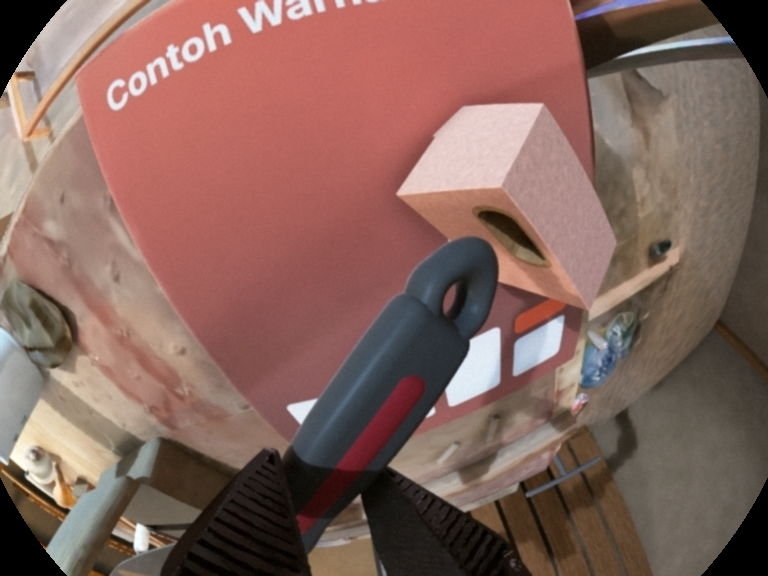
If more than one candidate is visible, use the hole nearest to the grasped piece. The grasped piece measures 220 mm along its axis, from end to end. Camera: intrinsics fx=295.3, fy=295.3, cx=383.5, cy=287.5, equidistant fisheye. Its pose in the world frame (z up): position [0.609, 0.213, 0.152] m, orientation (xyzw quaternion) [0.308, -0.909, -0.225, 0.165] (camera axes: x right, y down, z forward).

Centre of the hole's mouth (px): (513, 239)
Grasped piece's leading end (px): (485, 241)
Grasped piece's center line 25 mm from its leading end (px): (441, 311)
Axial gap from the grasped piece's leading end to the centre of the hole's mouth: 0.58 cm
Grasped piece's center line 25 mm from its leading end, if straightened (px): (442, 313)
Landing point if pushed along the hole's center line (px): (493, 226)
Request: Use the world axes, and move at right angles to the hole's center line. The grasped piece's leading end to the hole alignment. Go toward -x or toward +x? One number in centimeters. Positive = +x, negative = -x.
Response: -0.61
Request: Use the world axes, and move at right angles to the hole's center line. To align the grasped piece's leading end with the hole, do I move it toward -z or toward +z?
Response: +z
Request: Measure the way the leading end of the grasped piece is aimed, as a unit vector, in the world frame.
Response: [-0.07, -0.91, -0.41]
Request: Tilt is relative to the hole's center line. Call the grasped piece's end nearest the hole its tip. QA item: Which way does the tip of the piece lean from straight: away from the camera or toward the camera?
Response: The tip leans 5° away from the camera.
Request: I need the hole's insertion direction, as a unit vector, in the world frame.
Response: [0.00, -0.93, -0.36]
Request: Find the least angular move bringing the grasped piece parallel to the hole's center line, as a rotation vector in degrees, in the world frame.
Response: [-3, -1, 4]
